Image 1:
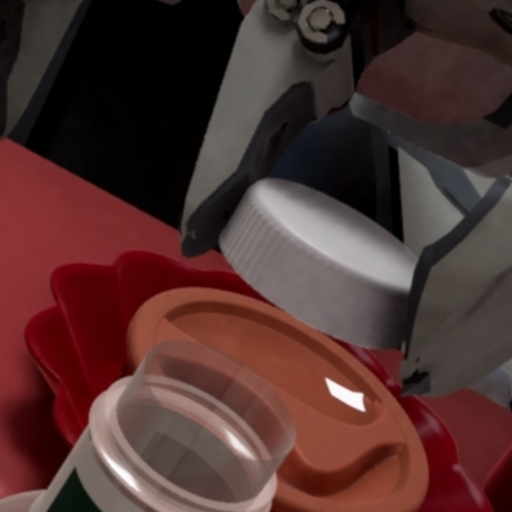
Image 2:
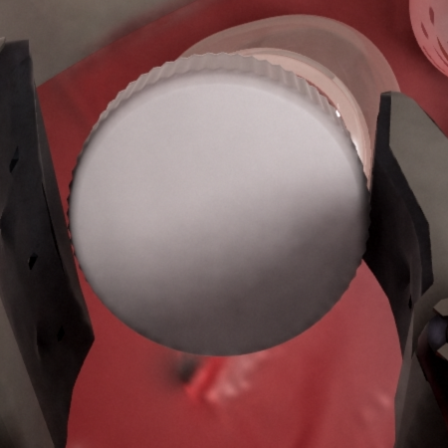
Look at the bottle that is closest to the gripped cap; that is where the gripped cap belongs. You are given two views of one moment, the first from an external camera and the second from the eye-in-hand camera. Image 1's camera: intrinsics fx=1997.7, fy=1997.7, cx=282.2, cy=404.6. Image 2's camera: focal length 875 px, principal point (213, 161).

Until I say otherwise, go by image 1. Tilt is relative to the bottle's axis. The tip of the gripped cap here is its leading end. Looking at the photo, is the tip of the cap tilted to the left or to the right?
To the right.

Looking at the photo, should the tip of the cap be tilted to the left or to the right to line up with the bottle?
To the left.

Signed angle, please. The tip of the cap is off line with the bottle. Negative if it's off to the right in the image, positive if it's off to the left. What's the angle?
-3°

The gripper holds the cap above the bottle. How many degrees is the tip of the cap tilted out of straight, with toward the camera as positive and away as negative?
+9°

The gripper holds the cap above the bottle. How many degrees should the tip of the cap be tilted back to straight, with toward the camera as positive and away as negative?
-9°

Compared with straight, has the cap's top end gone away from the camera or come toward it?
Away

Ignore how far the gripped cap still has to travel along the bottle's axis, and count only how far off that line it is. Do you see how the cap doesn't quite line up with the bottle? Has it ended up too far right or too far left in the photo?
It's ended up too far right.

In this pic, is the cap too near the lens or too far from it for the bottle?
Too near

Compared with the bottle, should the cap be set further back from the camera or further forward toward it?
Further back
